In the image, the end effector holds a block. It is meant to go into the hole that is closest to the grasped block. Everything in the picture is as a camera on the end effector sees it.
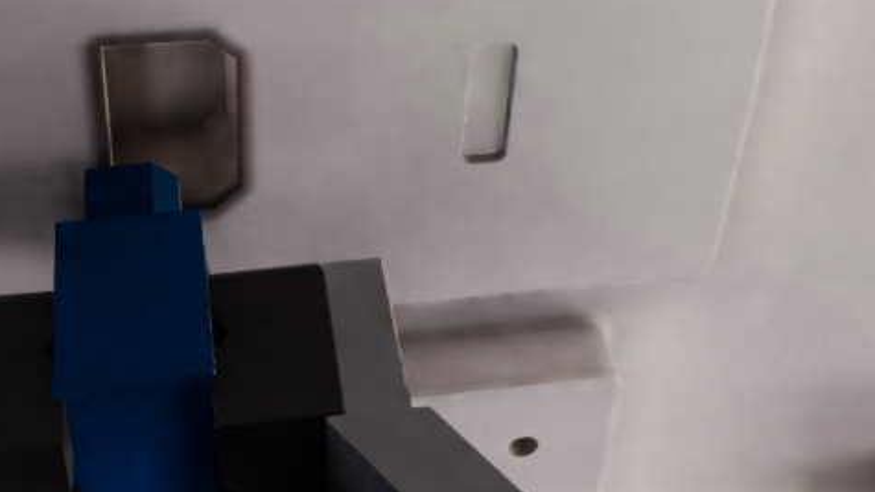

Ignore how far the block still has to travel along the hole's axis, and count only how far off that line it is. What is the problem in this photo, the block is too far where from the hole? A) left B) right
A
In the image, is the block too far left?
Yes
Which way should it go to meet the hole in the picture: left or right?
Right
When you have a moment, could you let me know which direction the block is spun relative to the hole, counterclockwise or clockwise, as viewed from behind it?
Counterclockwise
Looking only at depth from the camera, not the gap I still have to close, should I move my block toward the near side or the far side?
Toward the near side.
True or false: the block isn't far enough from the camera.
False
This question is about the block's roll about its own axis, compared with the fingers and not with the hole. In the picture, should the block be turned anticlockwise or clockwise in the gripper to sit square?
clockwise
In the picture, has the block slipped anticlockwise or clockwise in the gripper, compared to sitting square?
anticlockwise
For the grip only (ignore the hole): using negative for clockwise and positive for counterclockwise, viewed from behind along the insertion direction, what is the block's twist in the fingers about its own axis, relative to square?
2°
